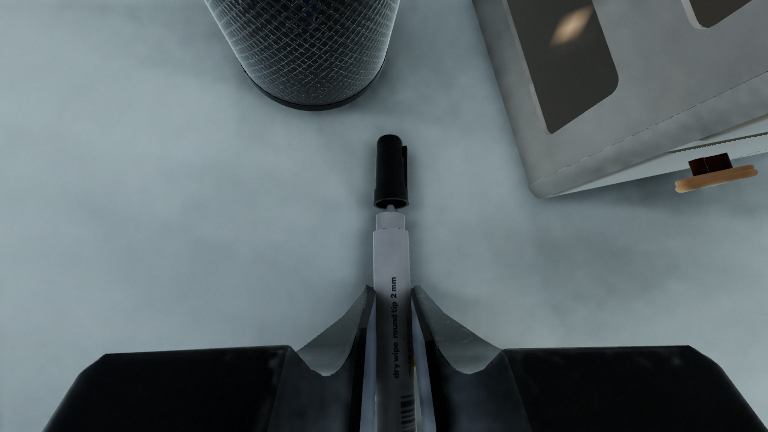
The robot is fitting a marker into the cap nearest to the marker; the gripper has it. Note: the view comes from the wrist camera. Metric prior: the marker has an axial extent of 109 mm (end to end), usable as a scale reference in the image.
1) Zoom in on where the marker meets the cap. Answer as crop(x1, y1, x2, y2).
crop(300, 170, 460, 330)
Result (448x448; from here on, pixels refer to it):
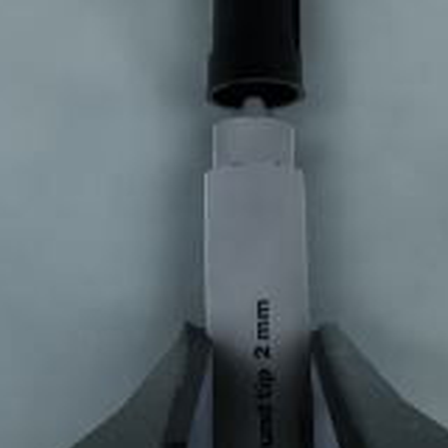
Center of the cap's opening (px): x=255, y=96
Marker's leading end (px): x=253, y=97
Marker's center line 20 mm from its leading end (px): x=256, y=218
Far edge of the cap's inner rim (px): x=255, y=109
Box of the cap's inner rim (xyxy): [212, 81, 298, 109]
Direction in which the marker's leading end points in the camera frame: [-0.02, -0.96, 0.29]
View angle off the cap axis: 71 degrees
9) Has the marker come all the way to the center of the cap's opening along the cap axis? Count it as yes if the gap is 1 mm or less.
Yes
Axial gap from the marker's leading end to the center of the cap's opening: 0.7 mm
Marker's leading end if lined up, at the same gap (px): x=255, y=100
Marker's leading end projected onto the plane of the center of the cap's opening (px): x=253, y=92
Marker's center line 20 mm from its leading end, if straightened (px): x=256, y=218
